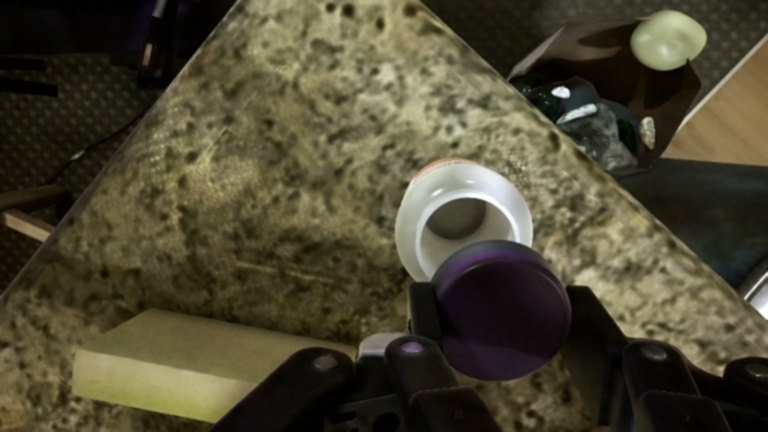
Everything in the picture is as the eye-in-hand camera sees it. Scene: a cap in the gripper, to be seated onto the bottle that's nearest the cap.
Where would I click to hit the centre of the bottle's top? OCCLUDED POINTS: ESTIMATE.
[467, 244]

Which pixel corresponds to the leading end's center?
[492, 300]

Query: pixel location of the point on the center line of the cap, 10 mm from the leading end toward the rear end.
[498, 317]

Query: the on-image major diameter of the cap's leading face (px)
134 px

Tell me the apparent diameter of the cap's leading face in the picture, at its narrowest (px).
117 px

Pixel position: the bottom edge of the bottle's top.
[466, 295]

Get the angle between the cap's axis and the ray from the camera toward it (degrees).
30°

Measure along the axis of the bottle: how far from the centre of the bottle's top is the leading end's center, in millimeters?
Unclear when looking along the axis: probably 10 to 30 mm. A side view would settle it.

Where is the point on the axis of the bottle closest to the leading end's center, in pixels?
[471, 256]

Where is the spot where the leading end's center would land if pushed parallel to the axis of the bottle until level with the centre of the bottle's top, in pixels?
[486, 284]

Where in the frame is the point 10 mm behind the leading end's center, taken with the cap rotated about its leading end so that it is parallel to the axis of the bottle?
[496, 310]

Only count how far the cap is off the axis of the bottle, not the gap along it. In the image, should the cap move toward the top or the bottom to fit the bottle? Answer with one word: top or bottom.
top

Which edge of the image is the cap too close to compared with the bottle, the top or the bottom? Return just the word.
bottom

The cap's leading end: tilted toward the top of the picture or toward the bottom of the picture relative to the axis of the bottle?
Up

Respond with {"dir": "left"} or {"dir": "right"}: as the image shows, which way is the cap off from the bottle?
{"dir": "right"}

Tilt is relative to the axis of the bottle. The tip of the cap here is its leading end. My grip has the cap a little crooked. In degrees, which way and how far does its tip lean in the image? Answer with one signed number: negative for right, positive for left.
4°
